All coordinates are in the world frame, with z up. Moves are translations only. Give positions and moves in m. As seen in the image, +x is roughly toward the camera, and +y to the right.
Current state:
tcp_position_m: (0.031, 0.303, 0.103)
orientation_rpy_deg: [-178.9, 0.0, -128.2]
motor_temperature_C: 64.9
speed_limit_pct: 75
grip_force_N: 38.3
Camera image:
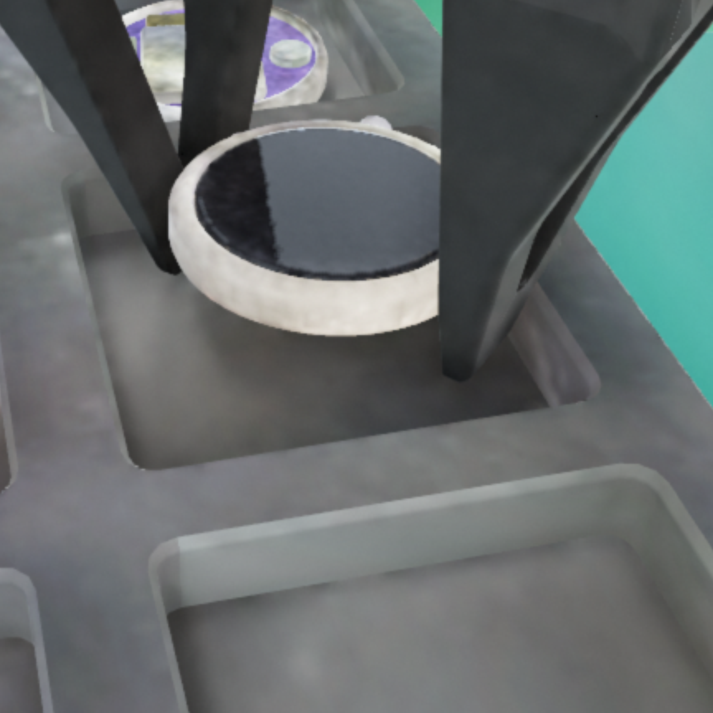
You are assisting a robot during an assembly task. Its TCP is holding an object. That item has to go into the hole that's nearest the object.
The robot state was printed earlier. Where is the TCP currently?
(0.031, 0.303, 0.103)
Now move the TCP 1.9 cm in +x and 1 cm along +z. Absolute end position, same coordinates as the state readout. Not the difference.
(0.050, 0.303, 0.113)
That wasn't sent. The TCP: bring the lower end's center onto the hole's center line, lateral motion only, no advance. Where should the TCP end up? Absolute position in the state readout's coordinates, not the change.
(0.035, 0.299, 0.103)
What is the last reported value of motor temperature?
64.9 C
